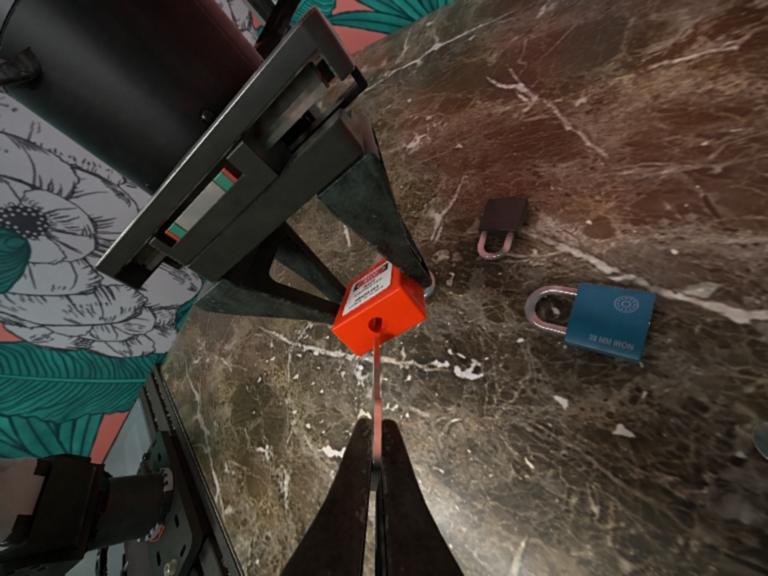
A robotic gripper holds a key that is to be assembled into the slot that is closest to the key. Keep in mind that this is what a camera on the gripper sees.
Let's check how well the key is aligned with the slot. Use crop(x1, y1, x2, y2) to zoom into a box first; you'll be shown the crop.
crop(330, 300, 440, 410)
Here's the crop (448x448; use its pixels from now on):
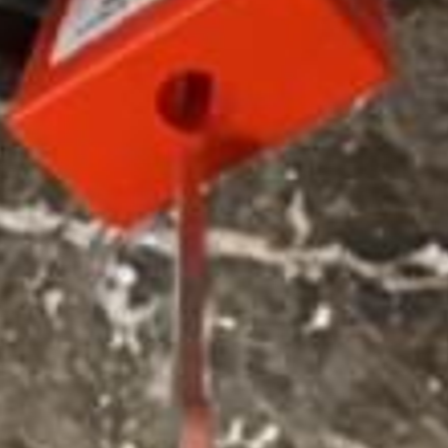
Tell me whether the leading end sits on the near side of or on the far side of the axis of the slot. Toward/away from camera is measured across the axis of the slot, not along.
Far side
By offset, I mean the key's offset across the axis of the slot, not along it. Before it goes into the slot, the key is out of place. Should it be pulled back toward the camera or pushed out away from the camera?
Pulled back
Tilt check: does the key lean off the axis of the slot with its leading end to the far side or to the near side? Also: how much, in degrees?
3° to the near side
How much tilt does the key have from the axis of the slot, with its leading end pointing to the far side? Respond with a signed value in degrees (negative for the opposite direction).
-3
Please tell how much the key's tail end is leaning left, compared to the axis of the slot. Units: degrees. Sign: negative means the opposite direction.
-5
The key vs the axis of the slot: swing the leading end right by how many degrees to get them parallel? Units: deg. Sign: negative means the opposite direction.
+5
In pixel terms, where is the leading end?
(189, 157)
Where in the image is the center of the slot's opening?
(194, 102)
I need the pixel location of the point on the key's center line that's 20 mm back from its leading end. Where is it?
(187, 306)
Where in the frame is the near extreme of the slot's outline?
(198, 70)
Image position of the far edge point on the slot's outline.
(190, 133)
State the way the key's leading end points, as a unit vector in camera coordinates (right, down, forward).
[-0.01, -0.53, 0.85]
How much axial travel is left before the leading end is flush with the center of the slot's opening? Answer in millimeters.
2.3 mm
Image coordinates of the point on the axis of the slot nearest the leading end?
(192, 115)
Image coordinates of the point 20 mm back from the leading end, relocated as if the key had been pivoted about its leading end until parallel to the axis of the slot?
(170, 297)
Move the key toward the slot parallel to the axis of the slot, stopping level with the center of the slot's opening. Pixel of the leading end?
(191, 144)
